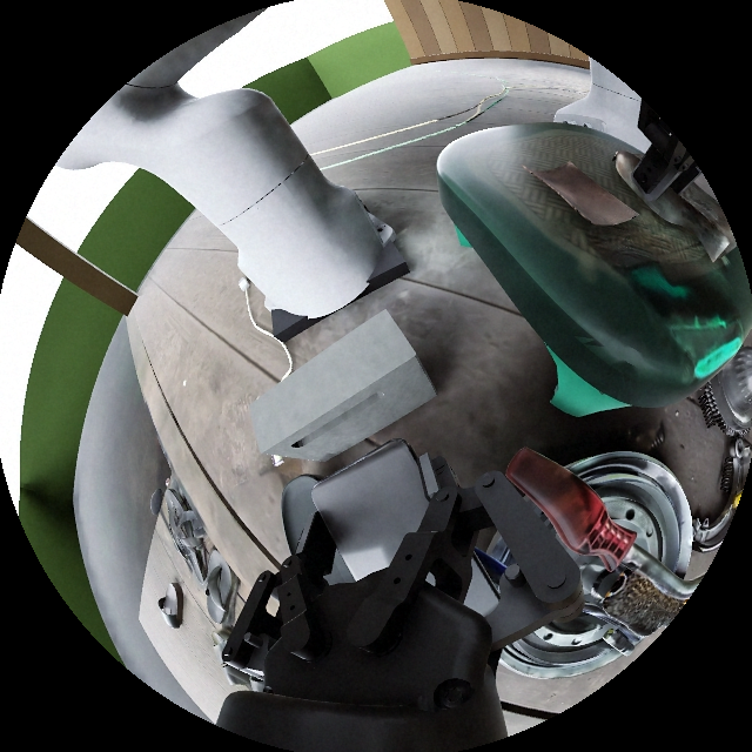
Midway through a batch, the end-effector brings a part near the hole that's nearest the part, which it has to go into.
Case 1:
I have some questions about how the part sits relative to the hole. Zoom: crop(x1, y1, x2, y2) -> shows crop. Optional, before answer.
crop(170, 330, 460, 620)
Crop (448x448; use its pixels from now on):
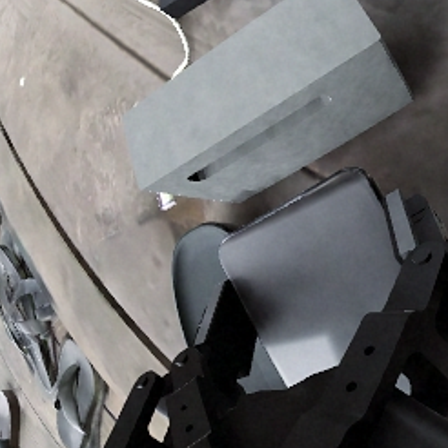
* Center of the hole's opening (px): [256, 142]
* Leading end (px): [282, 204]
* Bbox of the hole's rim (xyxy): [186, 95, 331, 181]
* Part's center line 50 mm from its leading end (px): [344, 317]
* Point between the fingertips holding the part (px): [316, 258]
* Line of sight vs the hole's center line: 67°
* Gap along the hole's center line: 31.7 mm
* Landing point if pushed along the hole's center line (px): [252, 136]

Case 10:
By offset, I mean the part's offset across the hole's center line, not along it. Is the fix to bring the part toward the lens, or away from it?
Away from the lens, 7.4 mm.

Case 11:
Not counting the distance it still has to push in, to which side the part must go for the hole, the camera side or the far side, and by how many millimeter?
To the far side, 7.4 mm.

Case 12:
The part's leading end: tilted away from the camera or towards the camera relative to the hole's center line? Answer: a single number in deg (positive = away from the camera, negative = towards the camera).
-3

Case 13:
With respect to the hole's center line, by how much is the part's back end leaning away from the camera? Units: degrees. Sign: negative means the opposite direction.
3

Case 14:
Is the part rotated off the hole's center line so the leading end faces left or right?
Left

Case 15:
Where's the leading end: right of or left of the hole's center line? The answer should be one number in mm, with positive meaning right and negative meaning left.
-0.2

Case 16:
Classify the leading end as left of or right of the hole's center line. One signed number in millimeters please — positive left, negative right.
0.2
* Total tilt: 4°
